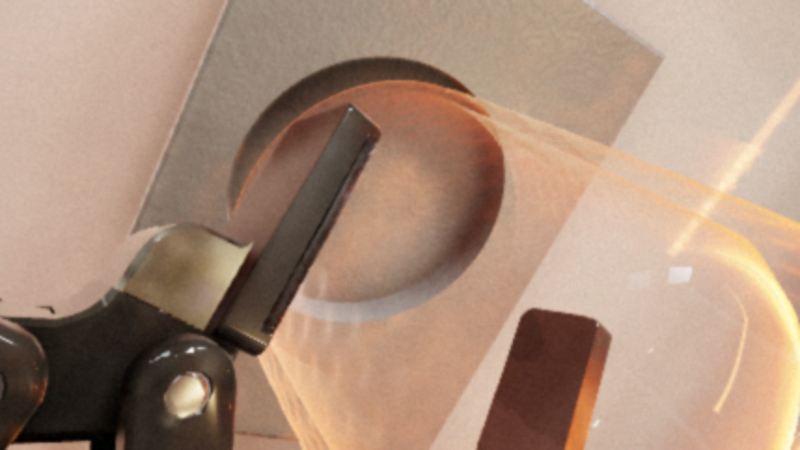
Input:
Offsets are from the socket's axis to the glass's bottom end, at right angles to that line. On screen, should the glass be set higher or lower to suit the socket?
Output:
higher
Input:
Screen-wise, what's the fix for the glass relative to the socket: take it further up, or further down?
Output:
Take it further up on the screen.
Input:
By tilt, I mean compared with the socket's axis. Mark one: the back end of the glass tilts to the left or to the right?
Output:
right
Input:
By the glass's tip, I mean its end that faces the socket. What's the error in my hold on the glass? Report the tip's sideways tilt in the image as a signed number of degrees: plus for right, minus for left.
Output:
-6°
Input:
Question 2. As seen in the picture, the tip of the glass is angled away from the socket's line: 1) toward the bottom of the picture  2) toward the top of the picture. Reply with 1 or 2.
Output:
1
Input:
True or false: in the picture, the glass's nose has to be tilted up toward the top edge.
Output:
True
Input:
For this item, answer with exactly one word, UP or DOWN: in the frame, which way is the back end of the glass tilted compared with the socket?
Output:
UP
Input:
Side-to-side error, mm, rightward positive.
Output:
-1.7 mm
